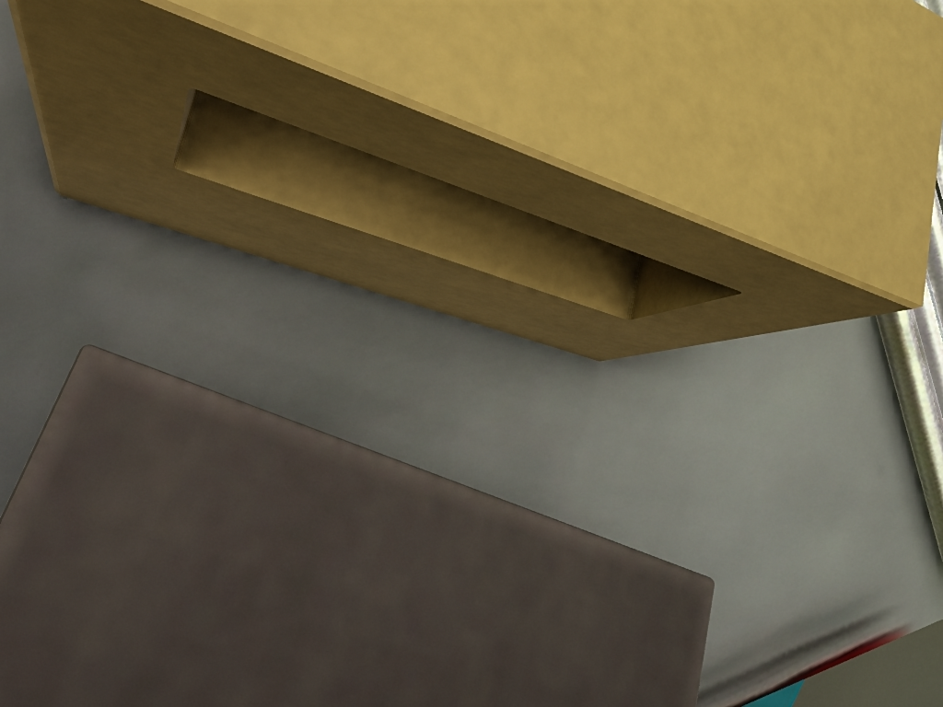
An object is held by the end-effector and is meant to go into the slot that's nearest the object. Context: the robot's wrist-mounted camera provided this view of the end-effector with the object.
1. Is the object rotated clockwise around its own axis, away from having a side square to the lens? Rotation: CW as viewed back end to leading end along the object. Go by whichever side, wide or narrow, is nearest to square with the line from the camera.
Yes
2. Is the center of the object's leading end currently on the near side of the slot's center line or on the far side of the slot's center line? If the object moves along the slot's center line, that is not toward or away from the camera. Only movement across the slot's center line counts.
Near side
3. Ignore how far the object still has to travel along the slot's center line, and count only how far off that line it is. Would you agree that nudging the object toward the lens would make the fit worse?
Yes
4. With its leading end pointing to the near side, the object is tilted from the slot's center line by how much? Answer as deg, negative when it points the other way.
-9
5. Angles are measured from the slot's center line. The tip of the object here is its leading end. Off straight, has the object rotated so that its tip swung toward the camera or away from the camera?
Away from the camera
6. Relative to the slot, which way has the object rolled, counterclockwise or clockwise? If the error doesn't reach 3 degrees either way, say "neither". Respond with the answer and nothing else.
neither
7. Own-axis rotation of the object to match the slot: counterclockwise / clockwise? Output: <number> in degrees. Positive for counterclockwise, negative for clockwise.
1
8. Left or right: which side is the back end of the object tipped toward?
Left
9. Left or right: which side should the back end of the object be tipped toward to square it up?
Right
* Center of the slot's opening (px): (460, 230)
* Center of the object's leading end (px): (401, 486)
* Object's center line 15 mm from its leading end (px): (359, 625)
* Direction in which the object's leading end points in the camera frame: [0.26, -0.90, 0.35]
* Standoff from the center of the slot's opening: 33.3 mm
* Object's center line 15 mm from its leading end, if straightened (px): (369, 626)
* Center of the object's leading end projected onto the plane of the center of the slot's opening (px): (463, 205)
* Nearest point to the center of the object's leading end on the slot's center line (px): (402, 488)
